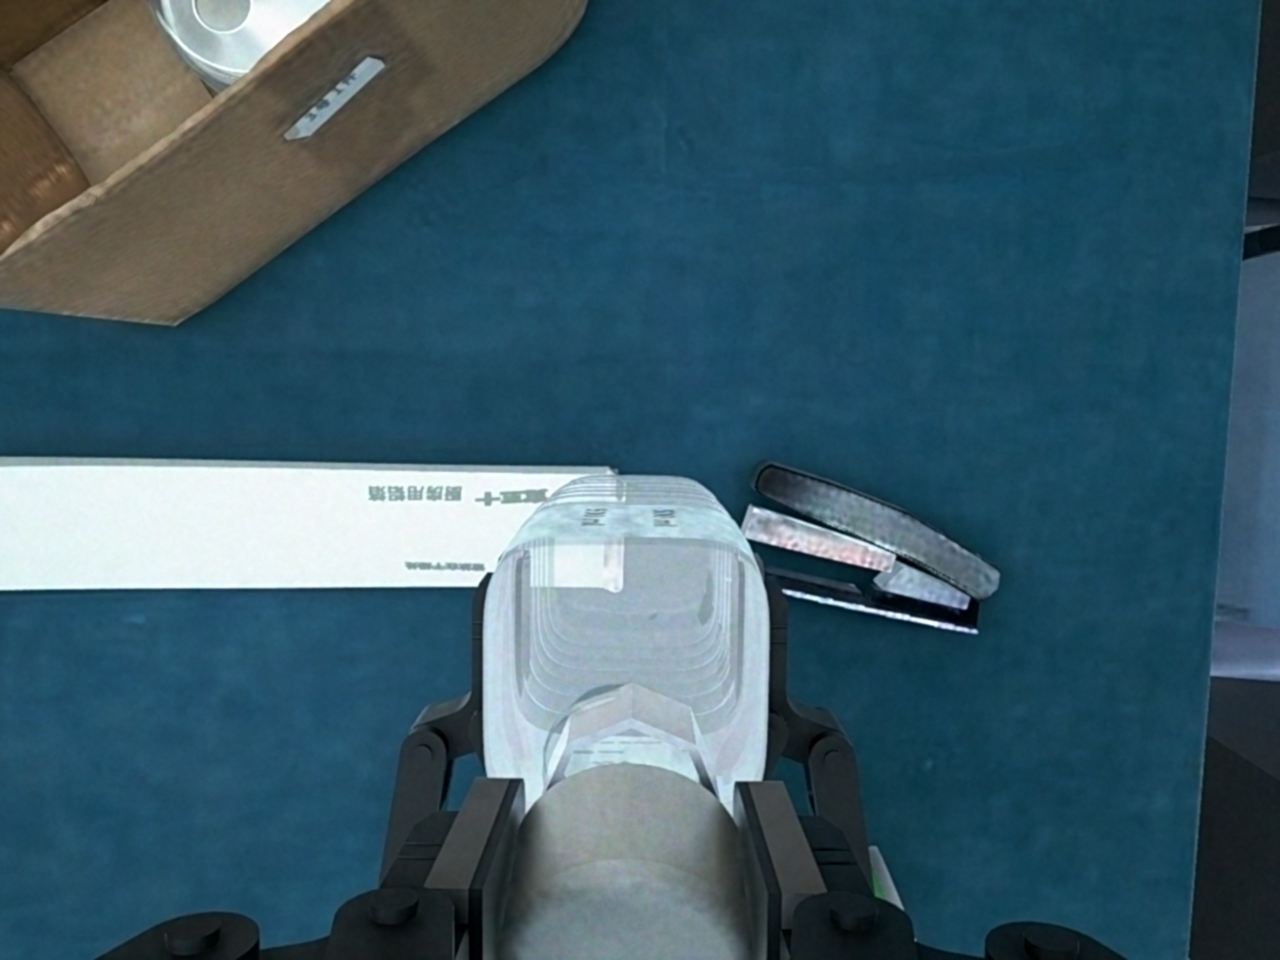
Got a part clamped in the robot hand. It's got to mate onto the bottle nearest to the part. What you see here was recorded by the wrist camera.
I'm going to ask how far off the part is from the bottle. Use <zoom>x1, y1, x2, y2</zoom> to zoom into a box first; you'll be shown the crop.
<zoom>440, 580, 820, 960</zoom>
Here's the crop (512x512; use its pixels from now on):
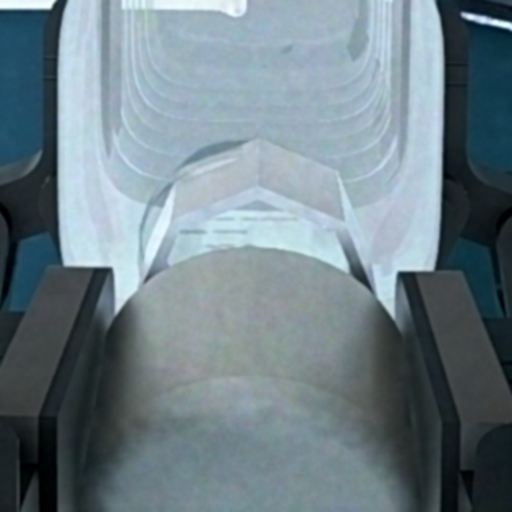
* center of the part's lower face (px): [254, 378]
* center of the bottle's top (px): [256, 306]
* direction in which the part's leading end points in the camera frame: [0.01, -0.33, 0.94]
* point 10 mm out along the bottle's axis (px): [255, 347]
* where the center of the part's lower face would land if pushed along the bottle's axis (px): [254, 350]
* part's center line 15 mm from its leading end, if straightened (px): [252, 453]
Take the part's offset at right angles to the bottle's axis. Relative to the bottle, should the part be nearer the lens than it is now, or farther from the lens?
Nearer
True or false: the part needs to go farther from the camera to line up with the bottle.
False
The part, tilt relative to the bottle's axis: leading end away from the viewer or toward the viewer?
toward
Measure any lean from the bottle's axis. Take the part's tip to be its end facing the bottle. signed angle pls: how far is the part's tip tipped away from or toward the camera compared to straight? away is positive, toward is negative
-13.4°
